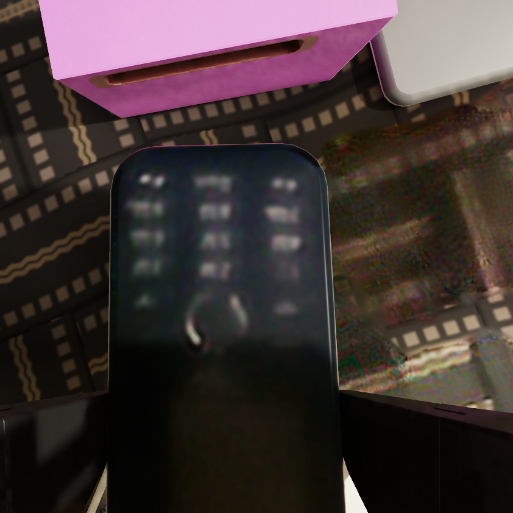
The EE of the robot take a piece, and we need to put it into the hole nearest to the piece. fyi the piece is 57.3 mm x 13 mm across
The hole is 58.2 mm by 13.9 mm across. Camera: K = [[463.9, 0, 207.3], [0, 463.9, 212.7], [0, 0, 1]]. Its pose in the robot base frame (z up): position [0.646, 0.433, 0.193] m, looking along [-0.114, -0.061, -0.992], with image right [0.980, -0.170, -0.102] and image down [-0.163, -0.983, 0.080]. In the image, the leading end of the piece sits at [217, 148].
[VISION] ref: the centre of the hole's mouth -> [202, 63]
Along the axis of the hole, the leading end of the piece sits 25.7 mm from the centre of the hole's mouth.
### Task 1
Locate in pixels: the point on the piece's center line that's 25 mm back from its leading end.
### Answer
[219, 238]
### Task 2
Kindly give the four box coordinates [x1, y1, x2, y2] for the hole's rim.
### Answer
[99, 37, 305, 86]
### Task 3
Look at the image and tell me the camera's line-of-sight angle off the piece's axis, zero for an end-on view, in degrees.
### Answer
73
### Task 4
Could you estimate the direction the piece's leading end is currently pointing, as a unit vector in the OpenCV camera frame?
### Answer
[-0.02, -0.99, 0.15]
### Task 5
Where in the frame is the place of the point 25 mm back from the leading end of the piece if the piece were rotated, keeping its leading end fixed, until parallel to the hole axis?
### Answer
[232, 237]
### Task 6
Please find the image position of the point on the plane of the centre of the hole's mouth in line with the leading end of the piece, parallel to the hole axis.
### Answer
[201, 54]
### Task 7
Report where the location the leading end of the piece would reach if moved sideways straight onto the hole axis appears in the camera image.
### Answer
[217, 150]
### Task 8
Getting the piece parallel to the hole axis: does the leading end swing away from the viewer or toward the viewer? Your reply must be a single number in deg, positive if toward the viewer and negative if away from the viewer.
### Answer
13
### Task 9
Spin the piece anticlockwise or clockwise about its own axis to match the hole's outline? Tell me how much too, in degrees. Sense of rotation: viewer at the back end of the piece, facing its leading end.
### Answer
2 degrees anticlockwise
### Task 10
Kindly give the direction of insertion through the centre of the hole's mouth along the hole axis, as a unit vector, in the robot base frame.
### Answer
[0.00, 1.00, 0.00]
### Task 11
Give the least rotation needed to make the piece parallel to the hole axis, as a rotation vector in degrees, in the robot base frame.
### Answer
[13, 0, 7]
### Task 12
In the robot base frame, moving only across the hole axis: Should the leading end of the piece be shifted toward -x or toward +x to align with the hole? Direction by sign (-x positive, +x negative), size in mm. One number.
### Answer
0.7
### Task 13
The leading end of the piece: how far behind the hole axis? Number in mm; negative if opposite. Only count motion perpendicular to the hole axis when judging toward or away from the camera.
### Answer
-9.6
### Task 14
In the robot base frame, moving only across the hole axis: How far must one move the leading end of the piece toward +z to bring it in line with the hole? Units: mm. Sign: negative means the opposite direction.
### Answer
-9.6
